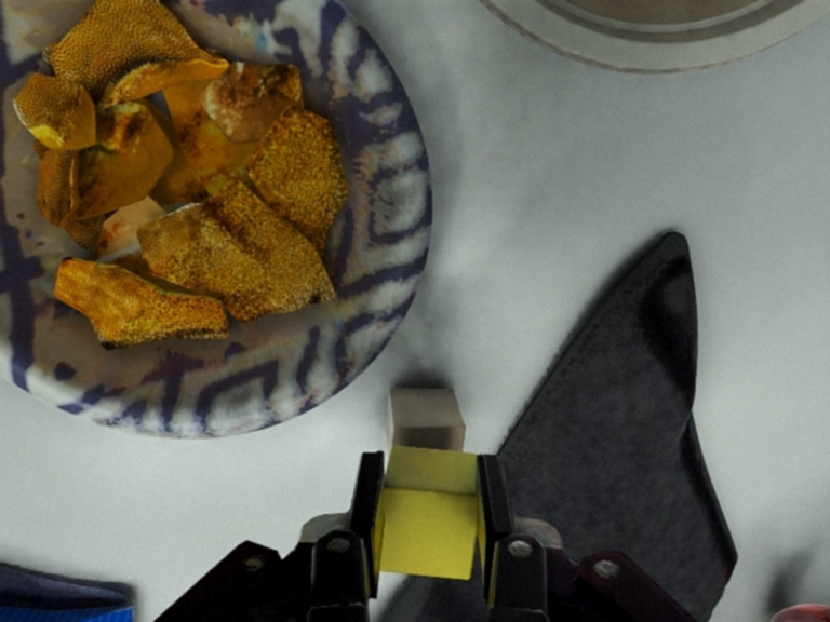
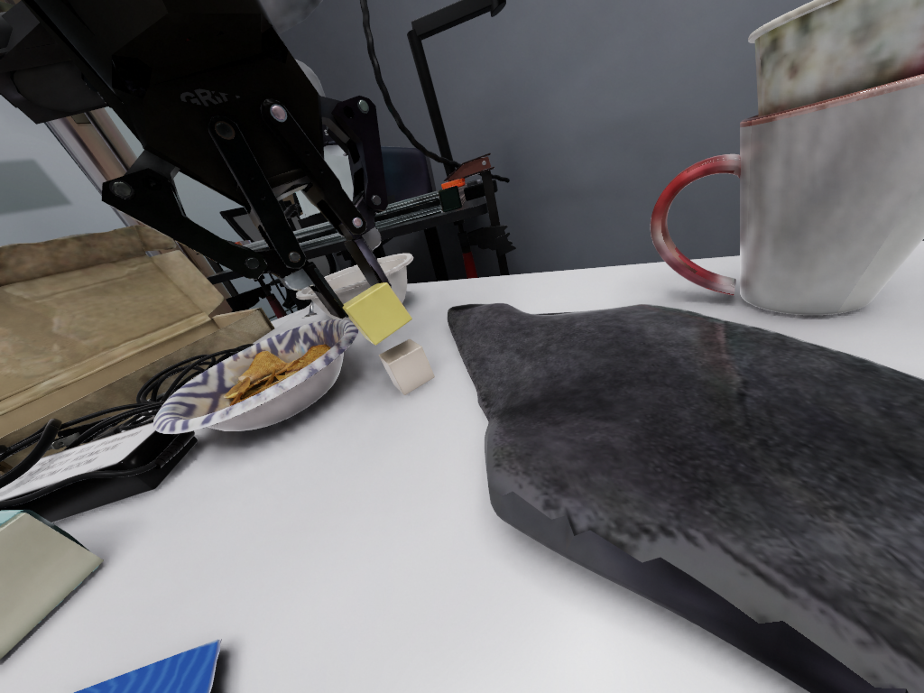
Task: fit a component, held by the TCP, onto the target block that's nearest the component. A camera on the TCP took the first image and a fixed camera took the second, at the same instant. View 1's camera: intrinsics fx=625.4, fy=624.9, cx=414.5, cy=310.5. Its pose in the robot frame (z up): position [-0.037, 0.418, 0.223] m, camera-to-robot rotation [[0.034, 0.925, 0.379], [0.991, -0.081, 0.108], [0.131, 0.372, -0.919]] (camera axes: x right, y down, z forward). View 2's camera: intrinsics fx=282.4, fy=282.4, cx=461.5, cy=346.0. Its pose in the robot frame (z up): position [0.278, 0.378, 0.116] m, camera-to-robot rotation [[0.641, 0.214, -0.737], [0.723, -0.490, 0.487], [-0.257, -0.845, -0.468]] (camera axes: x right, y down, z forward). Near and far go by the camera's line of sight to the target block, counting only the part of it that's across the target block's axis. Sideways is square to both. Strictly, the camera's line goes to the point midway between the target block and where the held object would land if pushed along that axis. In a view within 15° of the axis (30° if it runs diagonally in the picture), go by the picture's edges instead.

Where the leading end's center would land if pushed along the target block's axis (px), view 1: (422, 456)
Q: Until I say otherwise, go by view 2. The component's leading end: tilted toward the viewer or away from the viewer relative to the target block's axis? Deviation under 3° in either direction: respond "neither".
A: Toward
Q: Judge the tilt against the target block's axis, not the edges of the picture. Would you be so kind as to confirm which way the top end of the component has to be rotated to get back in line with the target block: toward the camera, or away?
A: Toward
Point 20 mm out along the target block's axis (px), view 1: (436, 485)
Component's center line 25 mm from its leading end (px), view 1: (430, 528)
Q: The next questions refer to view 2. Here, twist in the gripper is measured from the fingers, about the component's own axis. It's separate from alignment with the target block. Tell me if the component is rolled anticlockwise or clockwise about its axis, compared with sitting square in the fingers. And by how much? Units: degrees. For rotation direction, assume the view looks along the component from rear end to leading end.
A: Clockwise, 6°
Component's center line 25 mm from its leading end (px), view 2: (366, 298)
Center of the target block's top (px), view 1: (427, 451)
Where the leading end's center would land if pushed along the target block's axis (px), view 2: (398, 352)
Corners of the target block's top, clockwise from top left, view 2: (377, 354), (409, 338), (422, 345), (388, 364)
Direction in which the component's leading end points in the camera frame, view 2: [0.46, 0.79, 0.41]
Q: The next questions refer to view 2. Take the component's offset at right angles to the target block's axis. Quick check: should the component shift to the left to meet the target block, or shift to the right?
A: It should shift to the right.
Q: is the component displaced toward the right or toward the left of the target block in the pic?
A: toward the left
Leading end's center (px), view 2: (388, 329)
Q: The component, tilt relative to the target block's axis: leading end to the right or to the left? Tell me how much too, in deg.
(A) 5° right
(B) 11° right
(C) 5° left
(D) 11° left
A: B
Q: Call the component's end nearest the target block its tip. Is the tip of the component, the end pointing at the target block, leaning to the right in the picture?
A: Yes
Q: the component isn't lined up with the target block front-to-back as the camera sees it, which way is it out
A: forward, toward the camera
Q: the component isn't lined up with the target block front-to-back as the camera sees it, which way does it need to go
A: back, away from the camera
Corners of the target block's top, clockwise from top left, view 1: (393, 426), (466, 426), (460, 475), (389, 477)
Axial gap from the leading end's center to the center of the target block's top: 18.3 mm
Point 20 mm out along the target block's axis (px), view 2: (389, 325)
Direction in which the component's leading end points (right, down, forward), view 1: [0.02, -0.23, 0.97]
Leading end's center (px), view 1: (430, 487)
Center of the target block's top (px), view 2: (399, 350)
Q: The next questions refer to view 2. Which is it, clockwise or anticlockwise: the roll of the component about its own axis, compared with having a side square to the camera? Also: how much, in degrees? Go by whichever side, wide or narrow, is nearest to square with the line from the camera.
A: Anticlockwise, 9°
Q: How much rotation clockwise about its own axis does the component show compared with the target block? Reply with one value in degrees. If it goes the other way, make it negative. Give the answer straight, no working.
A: +1
